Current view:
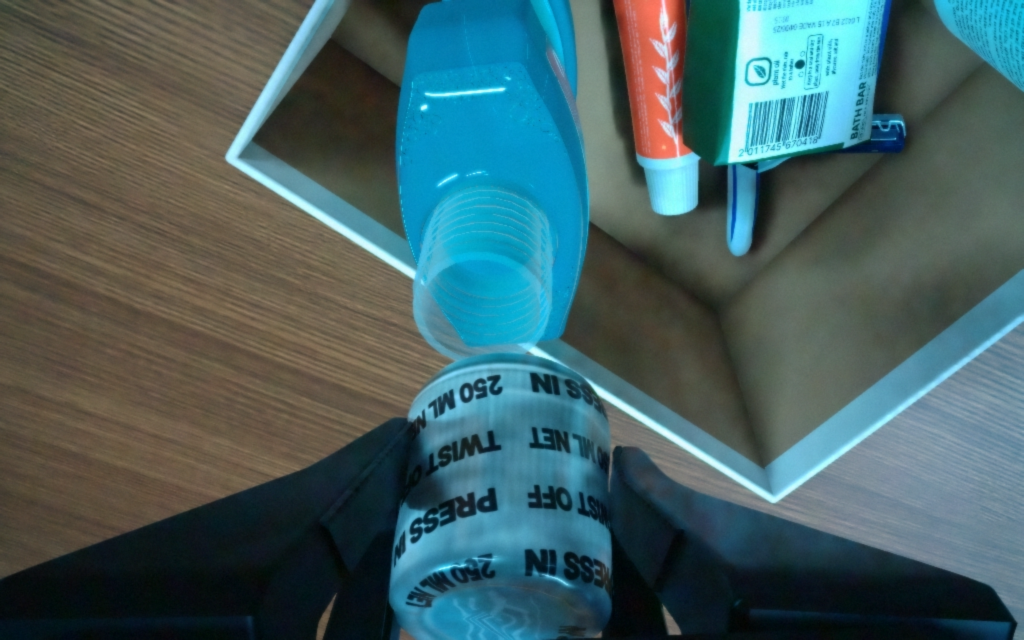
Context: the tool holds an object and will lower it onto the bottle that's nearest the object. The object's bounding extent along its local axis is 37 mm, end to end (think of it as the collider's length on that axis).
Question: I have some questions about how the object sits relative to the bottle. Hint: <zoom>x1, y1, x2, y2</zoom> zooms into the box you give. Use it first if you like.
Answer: <zoom>240, 110, 770, 640</zoom>
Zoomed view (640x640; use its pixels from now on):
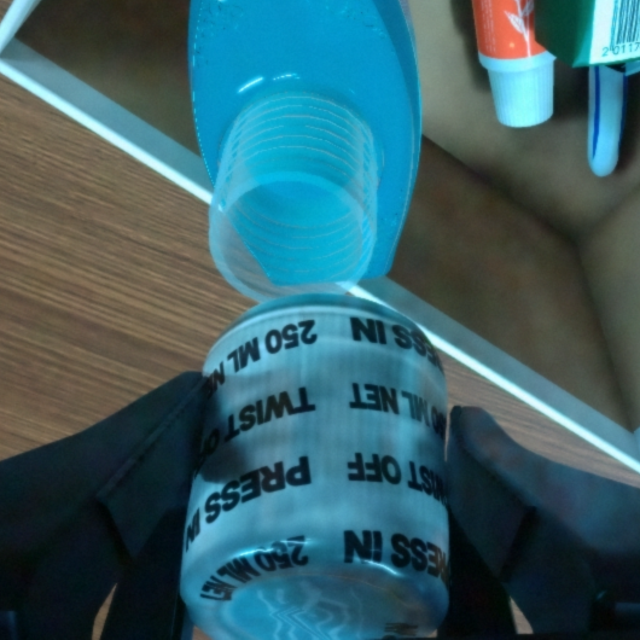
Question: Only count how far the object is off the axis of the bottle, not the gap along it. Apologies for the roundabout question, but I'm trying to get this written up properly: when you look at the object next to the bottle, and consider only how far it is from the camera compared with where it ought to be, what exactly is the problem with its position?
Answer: It's too far from the camera
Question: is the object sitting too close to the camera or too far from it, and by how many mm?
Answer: too far from the camera, 10.1 mm
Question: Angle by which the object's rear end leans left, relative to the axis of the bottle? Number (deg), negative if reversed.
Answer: -1
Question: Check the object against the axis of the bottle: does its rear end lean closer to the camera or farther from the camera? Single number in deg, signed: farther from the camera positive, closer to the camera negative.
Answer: 13
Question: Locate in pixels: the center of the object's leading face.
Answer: (324, 361)
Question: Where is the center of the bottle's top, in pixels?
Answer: (290, 242)
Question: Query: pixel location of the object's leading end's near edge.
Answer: (333, 287)
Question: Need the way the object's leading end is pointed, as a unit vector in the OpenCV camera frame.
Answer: [0.03, -0.74, 0.67]
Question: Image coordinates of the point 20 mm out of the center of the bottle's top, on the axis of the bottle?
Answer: (281, 329)
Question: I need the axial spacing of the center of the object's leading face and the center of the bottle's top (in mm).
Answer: 13.6 mm
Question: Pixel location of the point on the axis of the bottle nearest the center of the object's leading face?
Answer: (284, 299)
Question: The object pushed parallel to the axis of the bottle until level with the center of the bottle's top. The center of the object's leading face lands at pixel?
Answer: (327, 302)
